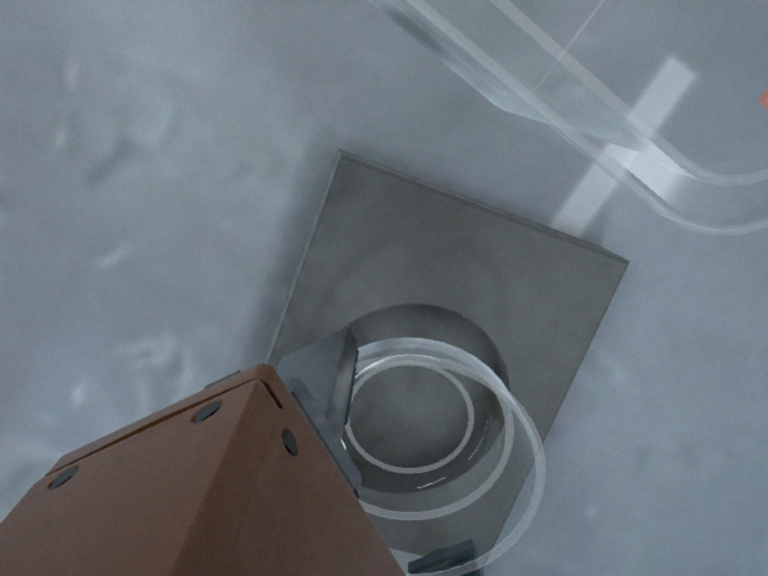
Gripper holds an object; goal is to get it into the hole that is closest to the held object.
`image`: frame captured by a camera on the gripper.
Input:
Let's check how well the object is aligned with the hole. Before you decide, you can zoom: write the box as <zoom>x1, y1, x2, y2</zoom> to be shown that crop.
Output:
<zoom>120, 146, 550, 576</zoom>
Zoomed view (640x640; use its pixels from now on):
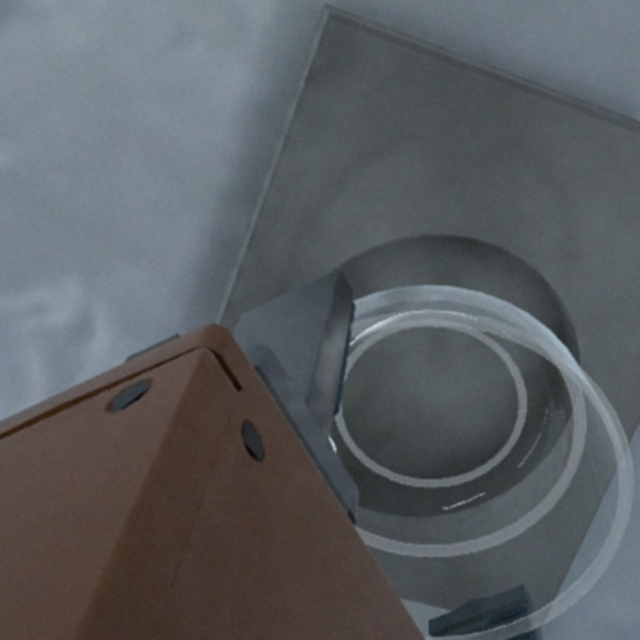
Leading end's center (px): (429, 401)
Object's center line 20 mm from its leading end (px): (429, 450)
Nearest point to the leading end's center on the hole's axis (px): (435, 399)

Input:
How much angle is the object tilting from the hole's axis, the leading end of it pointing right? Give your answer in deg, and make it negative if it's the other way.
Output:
9
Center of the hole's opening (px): (429, 382)
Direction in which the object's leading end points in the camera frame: [0.04, -0.35, 0.94]
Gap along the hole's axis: 9.5 mm
